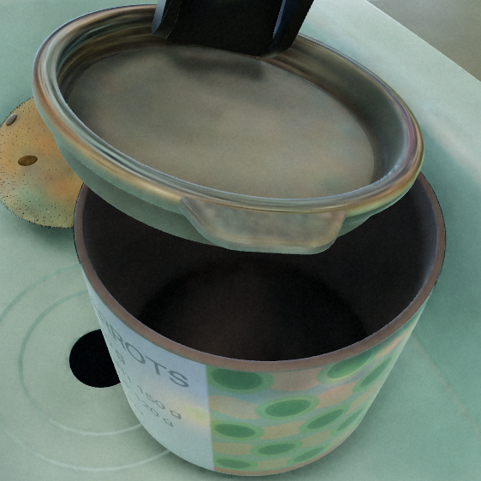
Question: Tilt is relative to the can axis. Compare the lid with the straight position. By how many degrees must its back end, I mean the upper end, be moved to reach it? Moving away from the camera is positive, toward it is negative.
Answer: -5°
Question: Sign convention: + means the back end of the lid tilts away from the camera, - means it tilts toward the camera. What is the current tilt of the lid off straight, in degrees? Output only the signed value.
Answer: +5
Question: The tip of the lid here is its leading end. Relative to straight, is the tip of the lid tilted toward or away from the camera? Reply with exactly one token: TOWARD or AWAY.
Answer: TOWARD
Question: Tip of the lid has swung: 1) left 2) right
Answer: 1
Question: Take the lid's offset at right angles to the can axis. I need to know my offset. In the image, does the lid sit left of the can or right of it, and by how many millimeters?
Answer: Left of it, 6.8 mm
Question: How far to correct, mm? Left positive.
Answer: -6.8 mm
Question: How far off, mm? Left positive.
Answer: 6.8 mm
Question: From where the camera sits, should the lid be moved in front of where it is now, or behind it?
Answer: in front
